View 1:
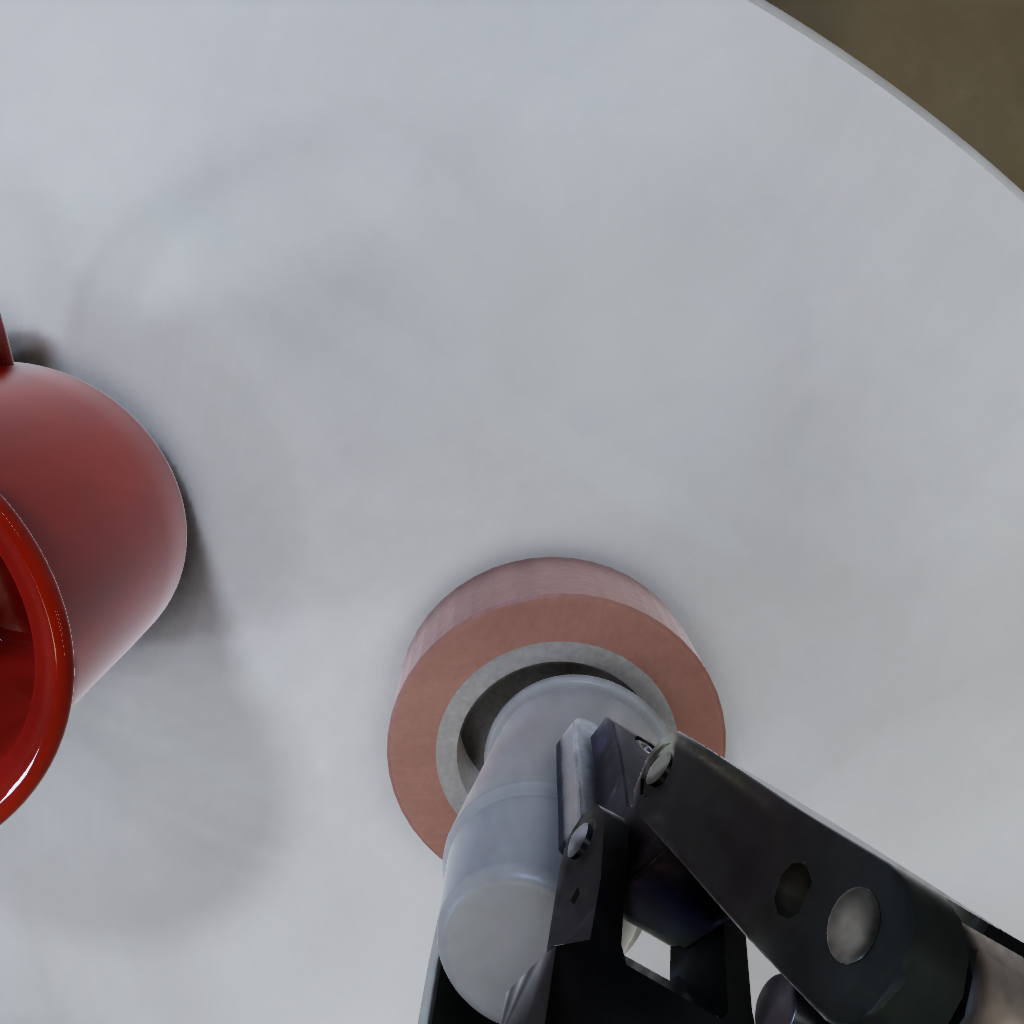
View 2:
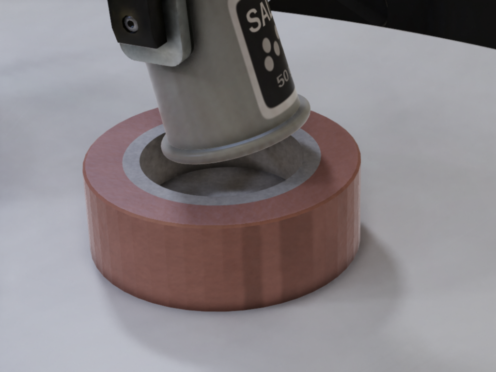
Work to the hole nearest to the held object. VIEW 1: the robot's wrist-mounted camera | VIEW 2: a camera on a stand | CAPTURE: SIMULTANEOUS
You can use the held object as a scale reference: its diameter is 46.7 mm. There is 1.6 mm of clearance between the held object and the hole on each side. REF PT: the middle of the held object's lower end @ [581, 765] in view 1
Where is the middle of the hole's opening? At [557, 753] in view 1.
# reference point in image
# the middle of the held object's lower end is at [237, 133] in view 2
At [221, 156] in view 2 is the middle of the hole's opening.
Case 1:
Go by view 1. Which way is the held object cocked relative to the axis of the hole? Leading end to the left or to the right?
Right
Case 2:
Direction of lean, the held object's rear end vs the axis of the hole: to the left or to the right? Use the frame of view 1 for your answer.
Left
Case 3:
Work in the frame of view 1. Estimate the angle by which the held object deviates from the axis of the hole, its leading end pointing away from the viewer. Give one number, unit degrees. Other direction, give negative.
10
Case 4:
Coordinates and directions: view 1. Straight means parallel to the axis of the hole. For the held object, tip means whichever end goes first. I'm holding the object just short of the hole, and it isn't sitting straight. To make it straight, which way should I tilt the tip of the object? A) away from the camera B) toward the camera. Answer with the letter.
B
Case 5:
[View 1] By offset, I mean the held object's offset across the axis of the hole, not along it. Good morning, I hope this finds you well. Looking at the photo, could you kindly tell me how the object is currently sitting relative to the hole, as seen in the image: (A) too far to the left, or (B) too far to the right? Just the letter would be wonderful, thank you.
B
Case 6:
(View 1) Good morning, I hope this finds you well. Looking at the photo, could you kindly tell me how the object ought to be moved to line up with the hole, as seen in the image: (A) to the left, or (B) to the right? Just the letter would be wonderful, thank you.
A
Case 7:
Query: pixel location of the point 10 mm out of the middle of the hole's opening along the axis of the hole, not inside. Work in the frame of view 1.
[560, 776]
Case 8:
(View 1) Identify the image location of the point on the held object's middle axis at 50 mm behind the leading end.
[543, 881]
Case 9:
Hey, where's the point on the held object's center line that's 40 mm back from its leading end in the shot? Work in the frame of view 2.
[199, 9]
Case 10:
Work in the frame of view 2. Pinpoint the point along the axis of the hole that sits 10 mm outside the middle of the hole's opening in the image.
[220, 126]
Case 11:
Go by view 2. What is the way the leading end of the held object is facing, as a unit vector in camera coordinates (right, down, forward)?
[0.27, 0.89, 0.35]
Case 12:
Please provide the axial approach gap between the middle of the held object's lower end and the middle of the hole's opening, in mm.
7.0 mm
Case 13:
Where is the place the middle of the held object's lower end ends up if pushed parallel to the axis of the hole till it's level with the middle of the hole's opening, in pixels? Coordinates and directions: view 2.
[238, 154]
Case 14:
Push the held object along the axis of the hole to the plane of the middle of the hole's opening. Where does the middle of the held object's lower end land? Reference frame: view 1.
[578, 750]
